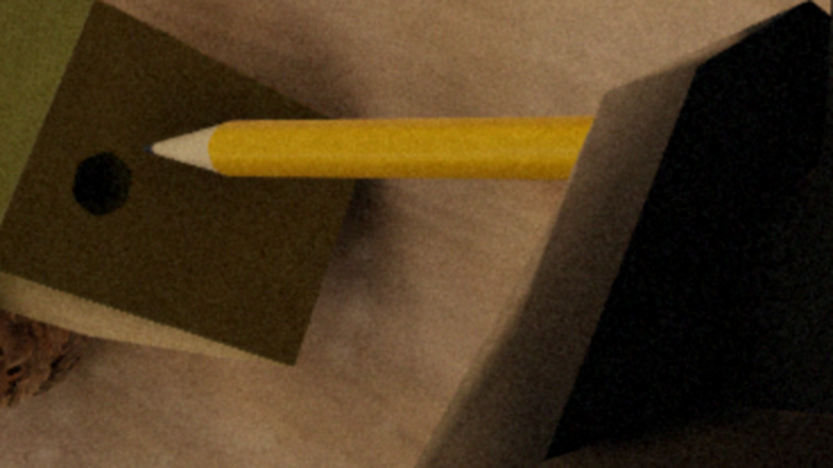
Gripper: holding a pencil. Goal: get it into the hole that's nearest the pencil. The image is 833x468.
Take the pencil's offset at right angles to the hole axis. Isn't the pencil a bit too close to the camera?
No
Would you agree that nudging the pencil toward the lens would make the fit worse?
No
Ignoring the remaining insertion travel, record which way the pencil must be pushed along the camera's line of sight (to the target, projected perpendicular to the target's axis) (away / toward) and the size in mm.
Toward, 1.8 mm
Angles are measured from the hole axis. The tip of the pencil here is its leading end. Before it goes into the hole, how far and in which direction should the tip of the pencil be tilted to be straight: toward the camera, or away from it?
3° away from the camera
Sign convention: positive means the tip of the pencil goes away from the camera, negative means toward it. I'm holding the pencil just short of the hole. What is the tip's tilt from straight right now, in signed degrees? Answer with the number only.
-3
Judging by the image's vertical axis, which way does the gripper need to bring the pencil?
Down
